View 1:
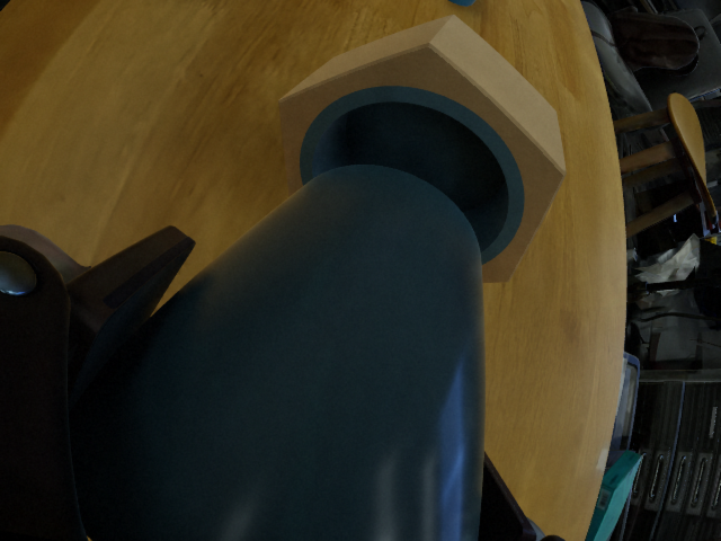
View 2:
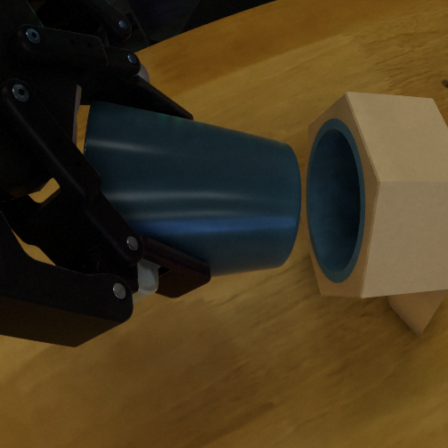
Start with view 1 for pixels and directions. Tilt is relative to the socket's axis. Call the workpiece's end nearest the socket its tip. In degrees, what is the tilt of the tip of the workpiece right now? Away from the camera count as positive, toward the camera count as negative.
+6.0°
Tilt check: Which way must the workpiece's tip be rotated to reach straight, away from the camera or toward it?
The tip must be rotated 6.0° toward the camera.
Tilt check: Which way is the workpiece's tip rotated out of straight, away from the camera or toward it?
The tip is rotated 6.0° away from the camera.
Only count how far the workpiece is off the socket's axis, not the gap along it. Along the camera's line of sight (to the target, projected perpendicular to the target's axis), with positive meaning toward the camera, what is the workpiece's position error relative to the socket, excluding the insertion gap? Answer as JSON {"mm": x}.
{"mm": -1}
